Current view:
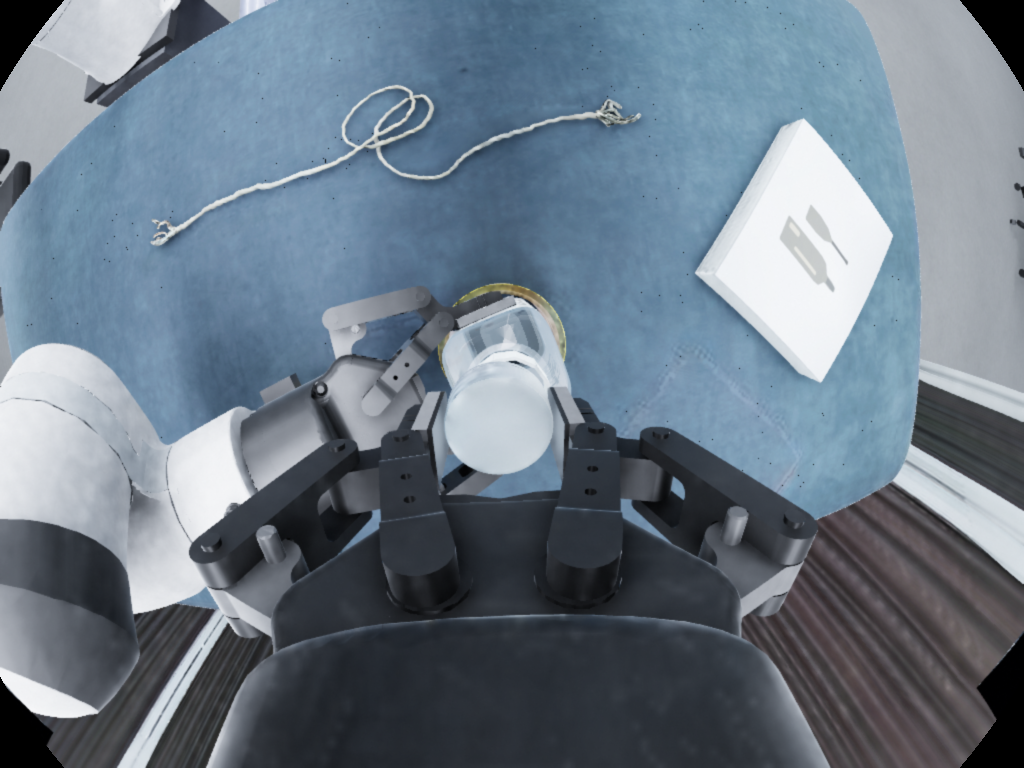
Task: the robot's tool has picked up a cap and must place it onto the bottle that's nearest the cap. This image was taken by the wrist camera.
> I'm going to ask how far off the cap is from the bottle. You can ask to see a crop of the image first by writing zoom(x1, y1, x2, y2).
zoom(390, 320, 570, 500)
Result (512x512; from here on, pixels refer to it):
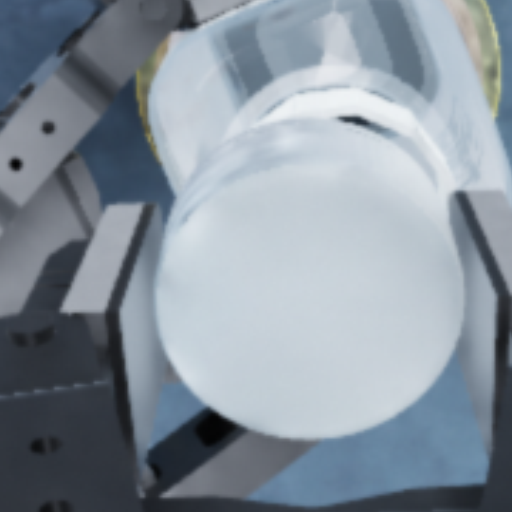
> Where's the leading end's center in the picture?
[308, 255]
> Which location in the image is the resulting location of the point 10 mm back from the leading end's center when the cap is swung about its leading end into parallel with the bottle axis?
[308, 278]
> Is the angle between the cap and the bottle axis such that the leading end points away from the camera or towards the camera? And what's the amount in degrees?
5° towards
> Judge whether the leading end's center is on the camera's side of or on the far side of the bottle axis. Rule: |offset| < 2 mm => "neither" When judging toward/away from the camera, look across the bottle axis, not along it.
far side
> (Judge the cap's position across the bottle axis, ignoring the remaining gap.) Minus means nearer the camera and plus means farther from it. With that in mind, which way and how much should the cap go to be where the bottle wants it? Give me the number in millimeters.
-3.3 mm
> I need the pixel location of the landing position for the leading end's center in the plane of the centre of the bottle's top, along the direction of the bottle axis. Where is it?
[308, 248]
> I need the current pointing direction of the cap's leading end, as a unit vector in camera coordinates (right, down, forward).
[-0.04, -0.33, 0.94]
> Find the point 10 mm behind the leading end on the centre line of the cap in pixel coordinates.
[308, 284]
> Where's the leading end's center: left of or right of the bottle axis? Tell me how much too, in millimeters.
4.7 mm left
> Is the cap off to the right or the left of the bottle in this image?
The left
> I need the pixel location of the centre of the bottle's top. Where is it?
[340, 224]
